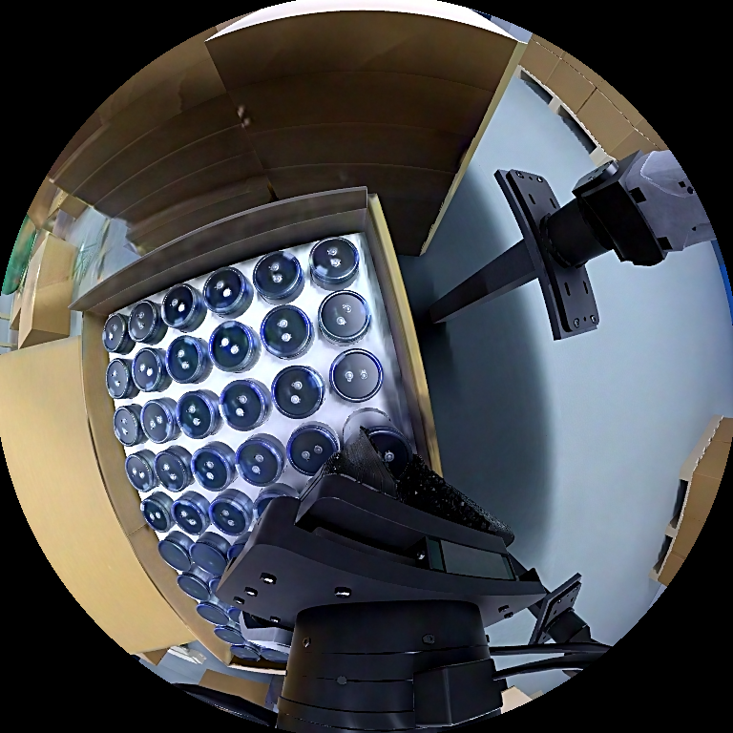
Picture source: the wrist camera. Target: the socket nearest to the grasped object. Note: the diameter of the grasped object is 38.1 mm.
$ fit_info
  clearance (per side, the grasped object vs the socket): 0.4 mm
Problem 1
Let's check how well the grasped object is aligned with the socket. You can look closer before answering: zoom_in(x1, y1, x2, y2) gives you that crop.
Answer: zoom_in(340, 390, 440, 490)
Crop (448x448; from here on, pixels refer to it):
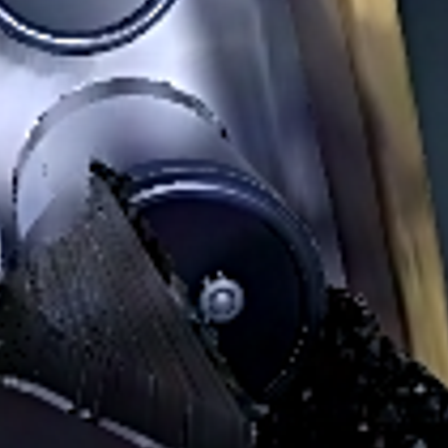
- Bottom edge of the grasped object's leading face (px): [128, 310]
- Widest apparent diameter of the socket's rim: 225 px
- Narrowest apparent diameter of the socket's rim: 214 px

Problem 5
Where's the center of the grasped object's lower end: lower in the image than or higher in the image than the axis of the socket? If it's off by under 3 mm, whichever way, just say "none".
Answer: none

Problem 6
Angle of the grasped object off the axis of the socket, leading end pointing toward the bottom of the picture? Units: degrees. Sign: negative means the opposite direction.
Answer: -3.2
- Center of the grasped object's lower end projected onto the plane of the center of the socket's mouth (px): [123, 192]
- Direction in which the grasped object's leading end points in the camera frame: [-0.14, -0.03, 0.99]

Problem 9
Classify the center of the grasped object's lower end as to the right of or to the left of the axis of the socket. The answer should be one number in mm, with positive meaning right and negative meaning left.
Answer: -0.6
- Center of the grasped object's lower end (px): [129, 204]

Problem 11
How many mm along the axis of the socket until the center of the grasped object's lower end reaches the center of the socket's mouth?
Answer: Unclear when looking along the axis: probably 0 to 18 mm. A side view would help.
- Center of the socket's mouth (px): [127, 189]
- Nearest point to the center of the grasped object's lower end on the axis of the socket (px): [133, 201]
